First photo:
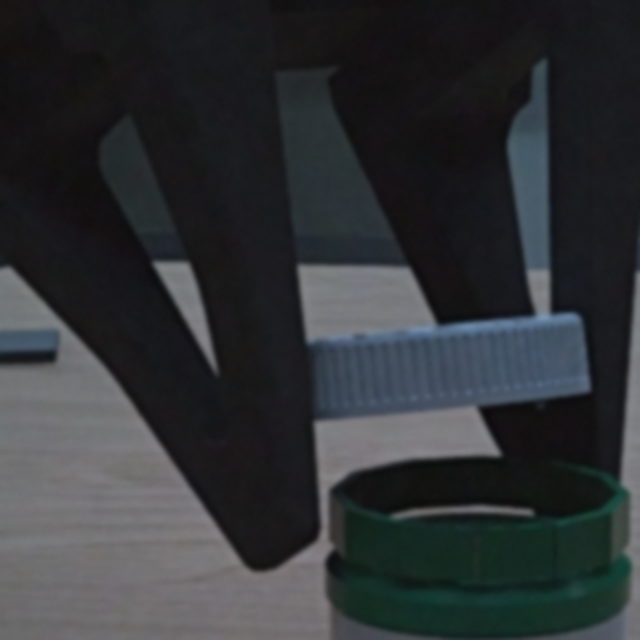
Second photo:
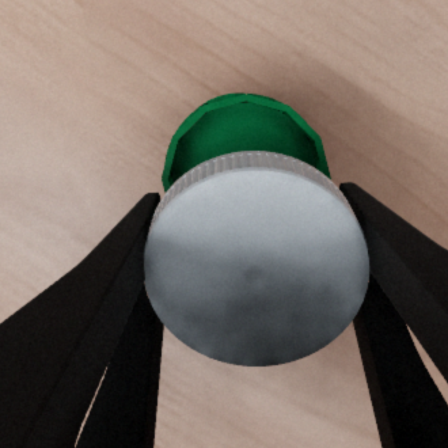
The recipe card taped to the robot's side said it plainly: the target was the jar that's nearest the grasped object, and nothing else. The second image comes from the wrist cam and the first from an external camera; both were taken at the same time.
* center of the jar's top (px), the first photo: (479, 490)
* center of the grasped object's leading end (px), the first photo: (419, 407)
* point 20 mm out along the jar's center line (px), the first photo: (479, 323)
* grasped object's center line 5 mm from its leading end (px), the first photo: (415, 366)
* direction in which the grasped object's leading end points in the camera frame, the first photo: [0.10, 0.99, 0.06]
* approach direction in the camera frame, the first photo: [0.01, 0.96, 0.27]
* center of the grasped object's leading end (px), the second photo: (252, 250)
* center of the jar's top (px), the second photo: (245, 179)
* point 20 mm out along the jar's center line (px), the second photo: (251, 197)
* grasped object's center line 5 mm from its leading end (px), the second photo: (253, 263)
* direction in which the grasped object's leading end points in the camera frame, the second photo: [0.06, -0.31, 0.95]
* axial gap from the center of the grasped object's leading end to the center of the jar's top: 7.4 mm
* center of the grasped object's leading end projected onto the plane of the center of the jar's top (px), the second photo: (250, 239)
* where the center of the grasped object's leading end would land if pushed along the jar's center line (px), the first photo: (419, 468)
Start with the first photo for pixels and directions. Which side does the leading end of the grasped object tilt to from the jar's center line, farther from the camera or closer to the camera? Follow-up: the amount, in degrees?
closer, 12 degrees
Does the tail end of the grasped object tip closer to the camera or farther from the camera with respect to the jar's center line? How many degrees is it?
farther, 12 degrees
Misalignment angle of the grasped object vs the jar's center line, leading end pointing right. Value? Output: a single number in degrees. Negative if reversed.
6
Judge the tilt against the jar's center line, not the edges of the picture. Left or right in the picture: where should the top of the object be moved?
Right
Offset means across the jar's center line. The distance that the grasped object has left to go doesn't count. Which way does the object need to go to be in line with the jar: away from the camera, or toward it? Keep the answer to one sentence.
It needs to go toward the camera.
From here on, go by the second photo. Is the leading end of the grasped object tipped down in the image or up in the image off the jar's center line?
up
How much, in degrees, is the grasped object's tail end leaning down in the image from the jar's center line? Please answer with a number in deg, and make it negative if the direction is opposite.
13
